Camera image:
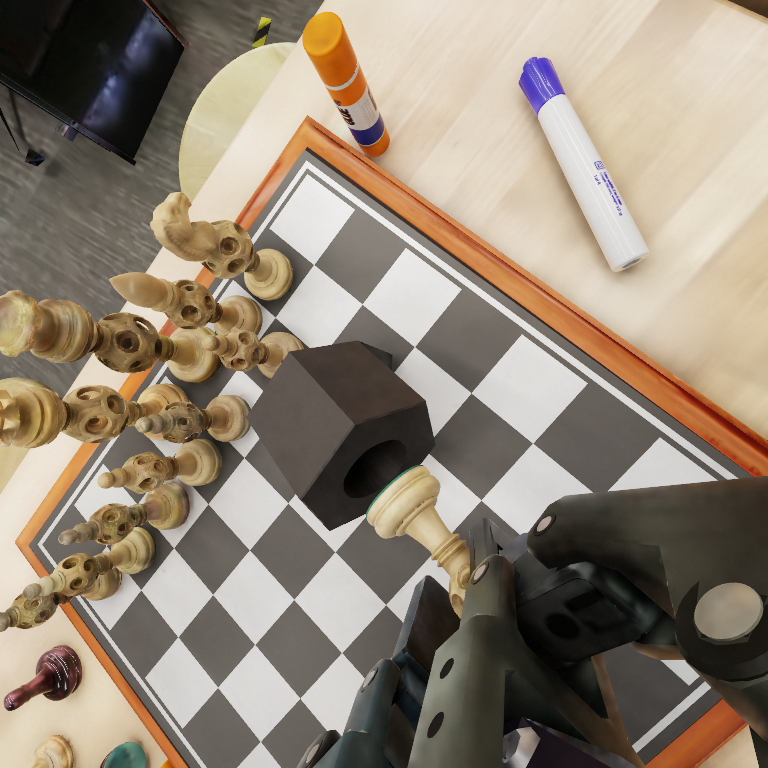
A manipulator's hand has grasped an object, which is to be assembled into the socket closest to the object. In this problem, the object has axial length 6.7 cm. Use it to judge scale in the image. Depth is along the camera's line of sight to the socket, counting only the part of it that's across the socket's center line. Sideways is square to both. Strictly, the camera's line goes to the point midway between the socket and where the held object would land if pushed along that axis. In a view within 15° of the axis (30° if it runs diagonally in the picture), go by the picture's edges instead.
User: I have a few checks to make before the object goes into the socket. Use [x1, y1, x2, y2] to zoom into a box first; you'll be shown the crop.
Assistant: [300, 440, 520, 660]
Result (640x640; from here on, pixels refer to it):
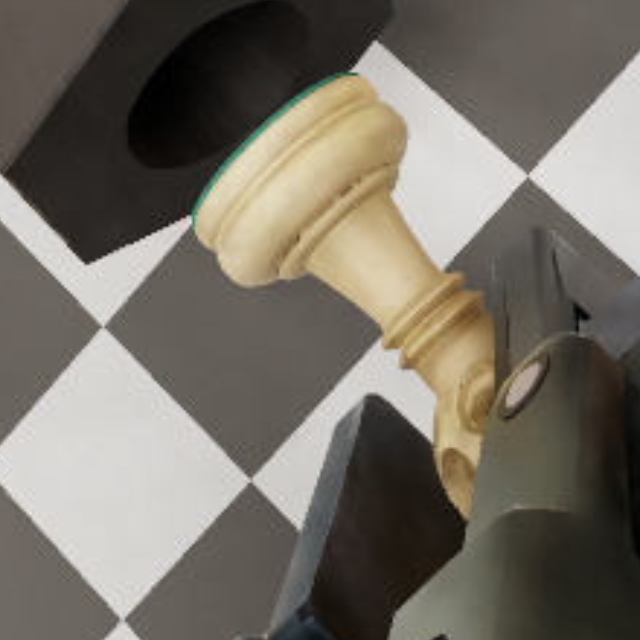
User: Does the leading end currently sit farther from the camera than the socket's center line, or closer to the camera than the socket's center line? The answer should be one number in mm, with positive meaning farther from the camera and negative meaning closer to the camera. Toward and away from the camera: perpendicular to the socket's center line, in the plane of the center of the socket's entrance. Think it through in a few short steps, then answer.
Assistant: Leading end at (277, 149), socket at (223, 85)
Gap along the axis ≈ 11.8 mm
Pushed straight in, it lands at (220, 83)
Its miss has a component of 2.7 px closer to the camera
Scale that way ≈ 3.79 px/mm
Offset = 2.7 / 3.79 = 0.7 mm
Answer: -0.7
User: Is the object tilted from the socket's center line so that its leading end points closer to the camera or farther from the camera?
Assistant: Closer
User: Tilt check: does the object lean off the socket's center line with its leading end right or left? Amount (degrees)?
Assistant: 0°
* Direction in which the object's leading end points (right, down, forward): [-0.64, -0.62, 0.46]
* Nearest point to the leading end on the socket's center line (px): (279, 150)
